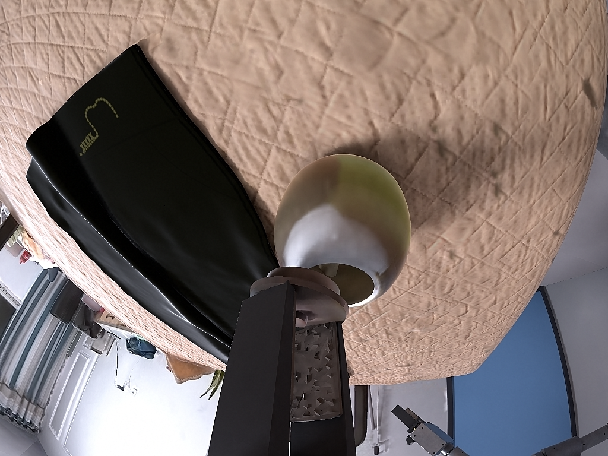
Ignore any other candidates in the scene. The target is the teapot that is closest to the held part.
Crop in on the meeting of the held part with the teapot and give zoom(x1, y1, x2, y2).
zoom(200, 130, 410, 340)
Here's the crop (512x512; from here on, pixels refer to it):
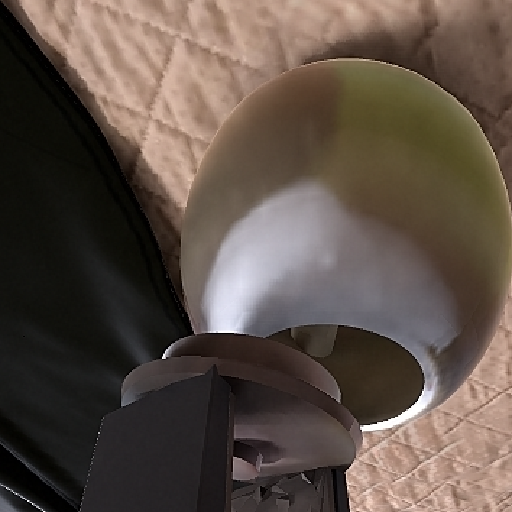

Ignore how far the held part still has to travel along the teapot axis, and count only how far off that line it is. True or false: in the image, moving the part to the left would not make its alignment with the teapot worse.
False

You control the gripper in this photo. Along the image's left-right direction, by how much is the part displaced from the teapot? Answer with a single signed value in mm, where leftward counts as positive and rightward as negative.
+17 mm

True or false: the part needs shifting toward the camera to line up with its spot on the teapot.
False

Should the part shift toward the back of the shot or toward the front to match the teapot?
Toward the back

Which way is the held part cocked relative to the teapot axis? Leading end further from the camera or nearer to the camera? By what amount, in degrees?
nearer, 3 degrees

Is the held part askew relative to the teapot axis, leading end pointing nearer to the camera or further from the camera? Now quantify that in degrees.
nearer, 3 degrees
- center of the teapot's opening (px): (333,381)
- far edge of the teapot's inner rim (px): (322,425)
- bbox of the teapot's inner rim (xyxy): [243, 324, 423, 426]
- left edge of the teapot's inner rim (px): (242,367)
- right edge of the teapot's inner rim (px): (422,393)
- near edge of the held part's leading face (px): (251,335)
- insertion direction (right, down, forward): [0.17, -0.68, 0.71]
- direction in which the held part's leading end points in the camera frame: [0.21, -0.71, 0.67]
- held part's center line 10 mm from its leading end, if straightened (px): (240,430)
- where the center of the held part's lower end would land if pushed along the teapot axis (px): (259,339)
